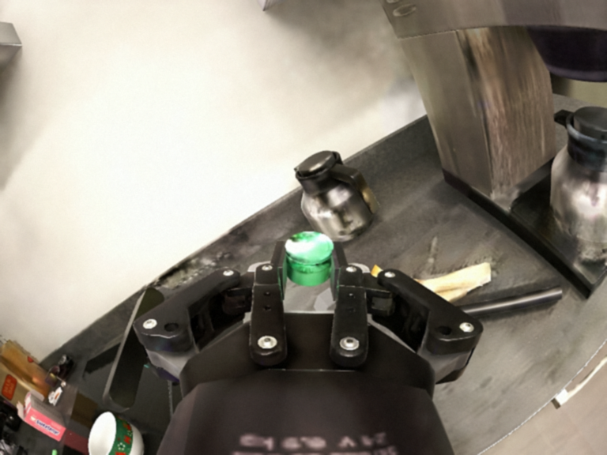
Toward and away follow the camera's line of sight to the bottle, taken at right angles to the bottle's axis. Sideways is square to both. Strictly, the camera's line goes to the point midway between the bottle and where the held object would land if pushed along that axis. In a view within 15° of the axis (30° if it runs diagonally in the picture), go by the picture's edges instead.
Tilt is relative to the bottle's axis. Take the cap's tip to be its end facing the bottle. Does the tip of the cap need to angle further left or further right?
Further right
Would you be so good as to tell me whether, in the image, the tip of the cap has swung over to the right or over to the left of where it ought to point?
It has swung 24.9° over to the left.
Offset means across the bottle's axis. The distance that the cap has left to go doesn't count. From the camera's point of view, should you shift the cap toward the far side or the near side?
The near side
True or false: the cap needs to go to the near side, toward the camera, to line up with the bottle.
True
